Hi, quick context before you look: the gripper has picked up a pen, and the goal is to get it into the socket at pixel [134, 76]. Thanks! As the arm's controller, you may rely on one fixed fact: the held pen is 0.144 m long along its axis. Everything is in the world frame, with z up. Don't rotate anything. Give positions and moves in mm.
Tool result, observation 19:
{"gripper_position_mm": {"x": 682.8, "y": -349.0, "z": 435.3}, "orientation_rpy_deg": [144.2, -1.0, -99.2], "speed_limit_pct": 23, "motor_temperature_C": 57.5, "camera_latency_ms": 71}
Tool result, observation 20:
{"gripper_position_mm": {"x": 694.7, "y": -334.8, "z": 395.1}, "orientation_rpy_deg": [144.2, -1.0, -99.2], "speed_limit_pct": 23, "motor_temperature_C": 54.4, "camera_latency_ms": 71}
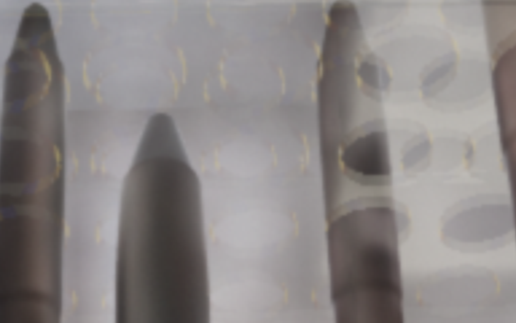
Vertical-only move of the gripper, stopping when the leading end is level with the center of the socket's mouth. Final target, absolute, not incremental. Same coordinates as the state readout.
{"x": 694.7, "y": -334.8, "z": 392.5}
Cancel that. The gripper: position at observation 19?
{"x": 682.8, "y": -349.0, "z": 435.3}
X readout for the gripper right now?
694.7
